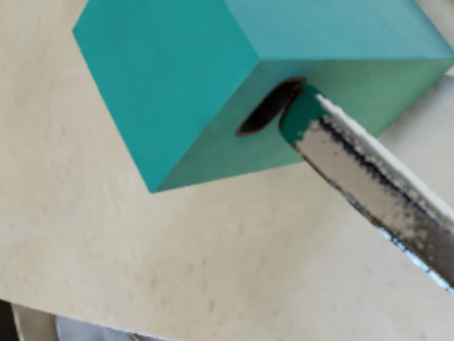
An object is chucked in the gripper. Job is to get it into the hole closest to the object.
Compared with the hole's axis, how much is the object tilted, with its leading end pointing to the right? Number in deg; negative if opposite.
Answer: -11
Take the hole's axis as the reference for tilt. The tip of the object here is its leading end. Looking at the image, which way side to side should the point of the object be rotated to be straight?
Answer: Right
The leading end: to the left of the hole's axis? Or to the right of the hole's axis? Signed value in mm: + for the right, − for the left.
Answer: 4.2
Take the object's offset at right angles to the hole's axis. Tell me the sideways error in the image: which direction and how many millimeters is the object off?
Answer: Right, 4.2 mm
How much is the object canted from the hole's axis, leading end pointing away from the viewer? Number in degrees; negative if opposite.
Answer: 16
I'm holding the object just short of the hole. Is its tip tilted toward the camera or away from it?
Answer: Away from the camera.
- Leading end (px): [289, 104]
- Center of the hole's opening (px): [270, 107]
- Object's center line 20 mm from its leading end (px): [344, 155]
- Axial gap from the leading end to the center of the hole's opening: 2.0 mm
